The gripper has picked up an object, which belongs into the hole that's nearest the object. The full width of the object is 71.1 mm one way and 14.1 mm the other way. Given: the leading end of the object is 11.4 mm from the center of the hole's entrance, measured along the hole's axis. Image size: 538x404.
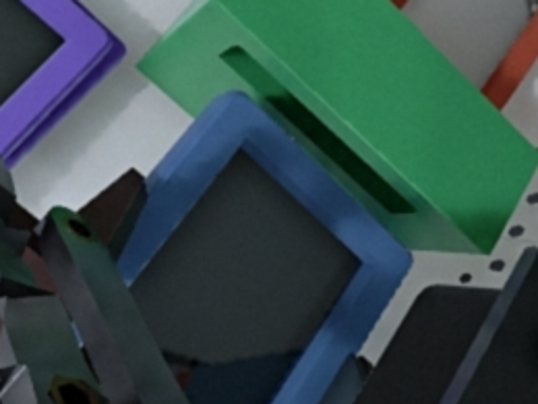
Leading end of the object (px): [322, 175]
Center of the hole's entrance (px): [319, 134]
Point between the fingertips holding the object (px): [229, 288]
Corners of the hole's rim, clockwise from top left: [217, 55], [237, 42], [420, 213], [390, 213]
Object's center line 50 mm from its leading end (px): [210, 330]
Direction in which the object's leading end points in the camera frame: [0.58, -0.73, 0.37]
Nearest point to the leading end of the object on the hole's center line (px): [298, 165]
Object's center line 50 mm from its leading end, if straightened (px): [213, 333]

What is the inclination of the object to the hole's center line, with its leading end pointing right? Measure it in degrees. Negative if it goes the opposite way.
1

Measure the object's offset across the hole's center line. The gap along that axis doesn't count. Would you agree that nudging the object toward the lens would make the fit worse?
Yes

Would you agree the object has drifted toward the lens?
Yes
